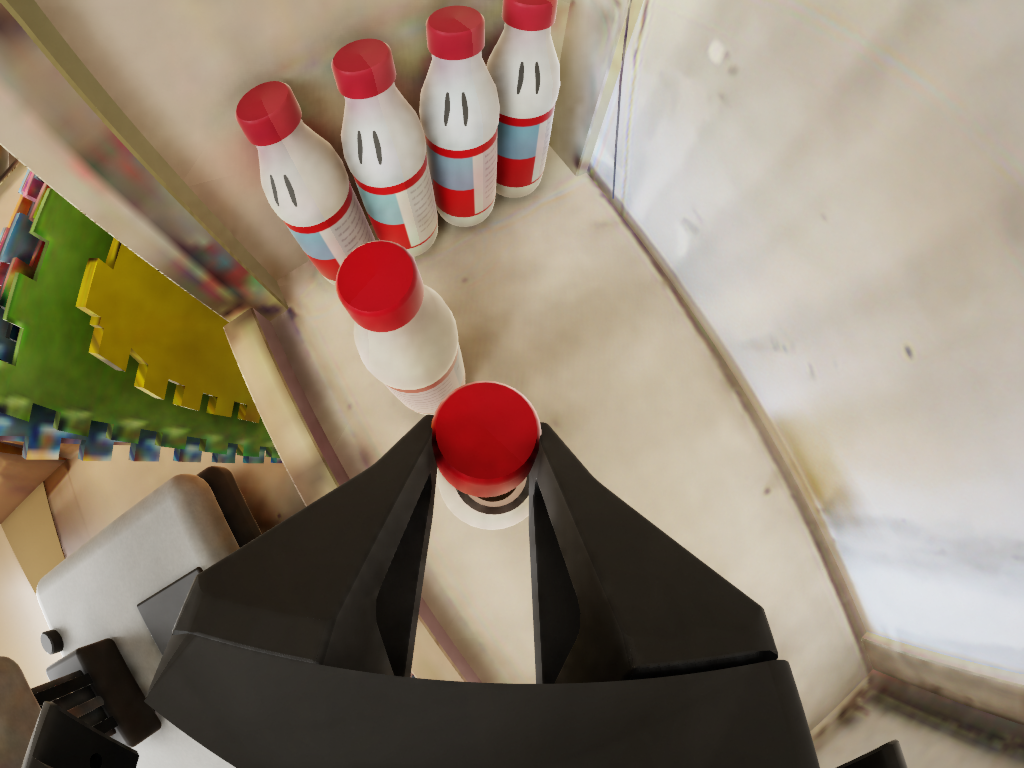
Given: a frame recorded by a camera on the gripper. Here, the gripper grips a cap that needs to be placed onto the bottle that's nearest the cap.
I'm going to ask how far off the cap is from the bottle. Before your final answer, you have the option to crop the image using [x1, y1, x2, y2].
[420, 340, 610, 530]
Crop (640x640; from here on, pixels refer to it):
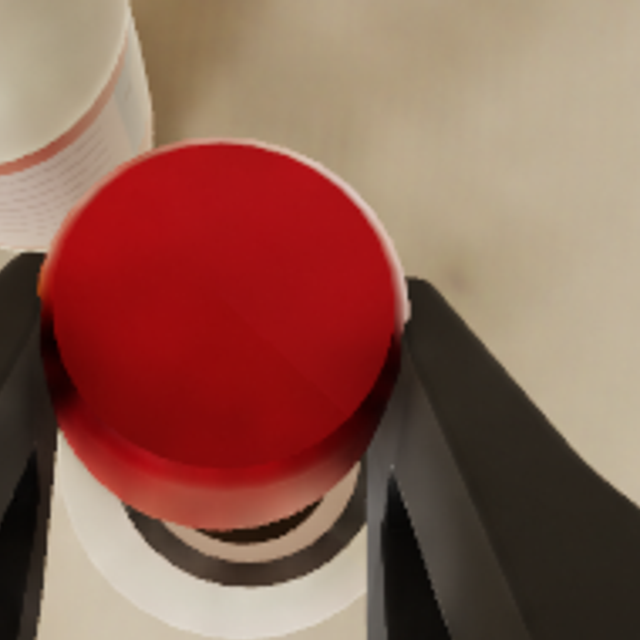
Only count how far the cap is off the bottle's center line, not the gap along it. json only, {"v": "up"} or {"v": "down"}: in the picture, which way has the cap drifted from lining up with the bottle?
{"v": "up"}
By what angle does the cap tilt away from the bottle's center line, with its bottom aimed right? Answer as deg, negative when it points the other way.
-1
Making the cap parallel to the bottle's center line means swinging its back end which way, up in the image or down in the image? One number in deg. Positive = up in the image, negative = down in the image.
-12
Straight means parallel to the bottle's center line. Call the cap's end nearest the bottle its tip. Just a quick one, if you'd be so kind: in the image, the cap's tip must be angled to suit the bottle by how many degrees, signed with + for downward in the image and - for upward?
-12°
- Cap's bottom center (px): (218, 361)
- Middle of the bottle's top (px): (248, 450)
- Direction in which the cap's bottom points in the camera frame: [-0.08, 0.40, 0.91]
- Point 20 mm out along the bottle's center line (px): (253, 446)
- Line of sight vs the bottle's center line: 1°
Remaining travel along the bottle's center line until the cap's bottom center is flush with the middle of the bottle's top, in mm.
Unclear from nearly end-on: about 0 to 11 mm. A look from the side would settle it.
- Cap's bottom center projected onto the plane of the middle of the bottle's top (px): (218, 367)
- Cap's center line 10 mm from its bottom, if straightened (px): (217, 351)
